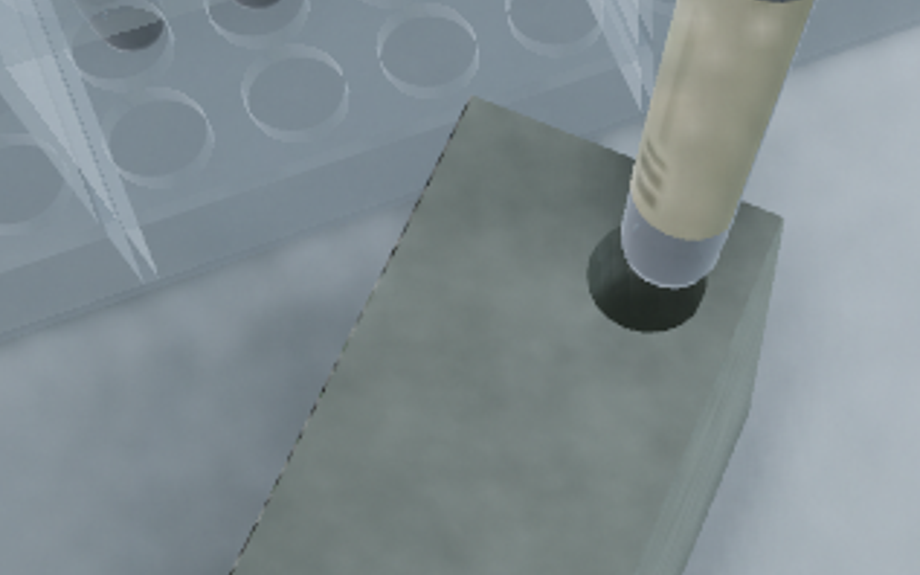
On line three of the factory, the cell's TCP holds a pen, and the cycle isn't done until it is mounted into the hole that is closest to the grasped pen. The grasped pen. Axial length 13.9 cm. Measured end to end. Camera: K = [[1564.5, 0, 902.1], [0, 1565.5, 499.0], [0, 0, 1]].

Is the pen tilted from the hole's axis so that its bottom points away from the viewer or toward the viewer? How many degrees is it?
6.8° toward
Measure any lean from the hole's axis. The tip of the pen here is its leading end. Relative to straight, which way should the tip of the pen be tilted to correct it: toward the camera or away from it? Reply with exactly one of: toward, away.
away
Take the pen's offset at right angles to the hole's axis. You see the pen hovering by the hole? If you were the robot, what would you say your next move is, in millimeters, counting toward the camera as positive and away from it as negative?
+1.5 mm
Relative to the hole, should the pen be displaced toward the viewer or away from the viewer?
Toward the viewer
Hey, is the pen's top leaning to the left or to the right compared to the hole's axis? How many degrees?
8.7° right
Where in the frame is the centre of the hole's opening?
x=648, y=276
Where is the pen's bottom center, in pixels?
x=666, y=253
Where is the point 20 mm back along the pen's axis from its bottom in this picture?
x=704, y=133
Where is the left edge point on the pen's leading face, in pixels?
x=620, y=248
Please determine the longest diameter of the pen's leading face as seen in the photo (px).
95
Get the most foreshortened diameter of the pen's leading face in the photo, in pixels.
78
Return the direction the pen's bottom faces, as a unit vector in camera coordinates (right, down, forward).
[-0.29, 0.37, 0.88]
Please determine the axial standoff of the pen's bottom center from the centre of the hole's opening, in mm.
2.1
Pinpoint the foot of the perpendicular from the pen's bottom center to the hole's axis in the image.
x=648, y=267
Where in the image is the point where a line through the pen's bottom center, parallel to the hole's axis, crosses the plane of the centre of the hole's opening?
x=666, y=262
